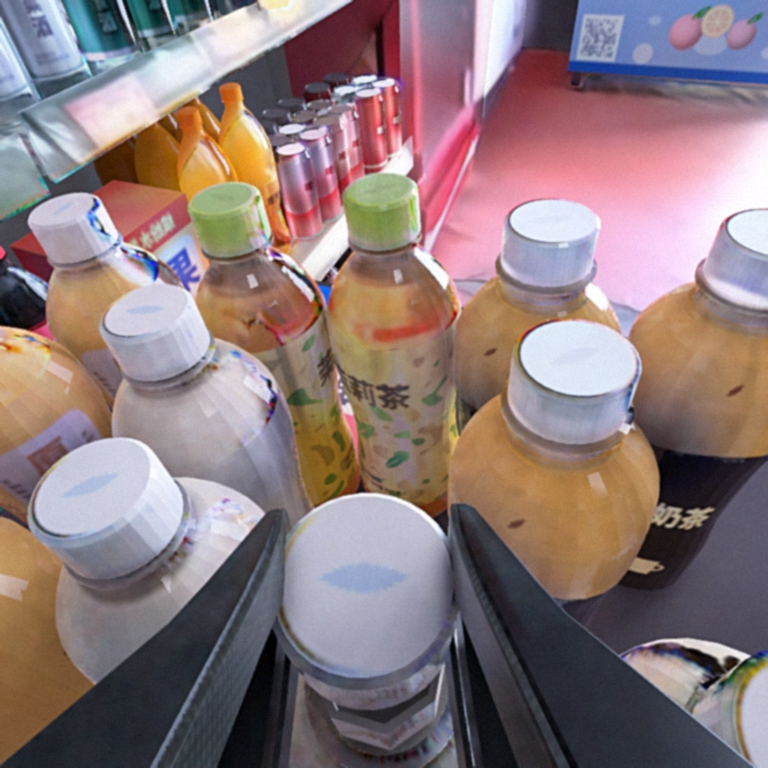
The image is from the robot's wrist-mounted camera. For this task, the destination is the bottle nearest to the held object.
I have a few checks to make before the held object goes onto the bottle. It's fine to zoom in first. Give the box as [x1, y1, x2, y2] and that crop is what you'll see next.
[150, 398, 520, 768]
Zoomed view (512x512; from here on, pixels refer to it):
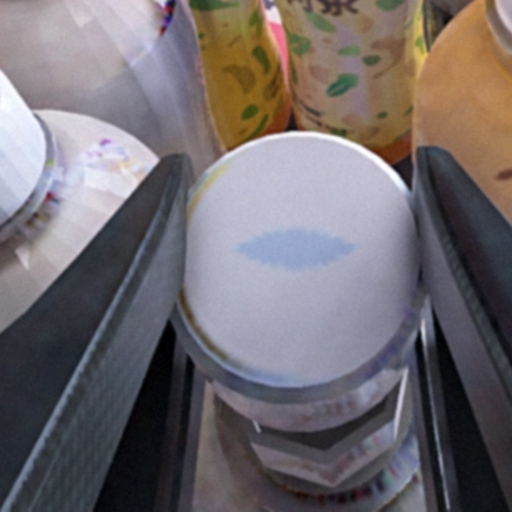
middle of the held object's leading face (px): (304, 296)

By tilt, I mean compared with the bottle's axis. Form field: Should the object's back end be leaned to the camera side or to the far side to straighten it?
The back end should be leaned 5° to the far side.

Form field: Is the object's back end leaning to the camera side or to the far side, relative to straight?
The back end leans 5° to the camera side.
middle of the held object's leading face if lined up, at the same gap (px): (312, 336)
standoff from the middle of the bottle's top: 5.9 mm
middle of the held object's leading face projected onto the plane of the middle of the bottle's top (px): (308, 313)
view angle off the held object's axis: 16 degrees

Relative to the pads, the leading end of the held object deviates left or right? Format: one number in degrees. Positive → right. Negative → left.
2
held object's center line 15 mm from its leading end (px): (297, 258)
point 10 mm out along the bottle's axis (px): (309, 325)

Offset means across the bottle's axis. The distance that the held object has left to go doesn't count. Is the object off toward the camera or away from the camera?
away from the camera

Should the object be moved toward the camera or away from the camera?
toward the camera
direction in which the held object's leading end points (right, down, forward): [0.04, 0.63, 0.78]
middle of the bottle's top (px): (315, 351)
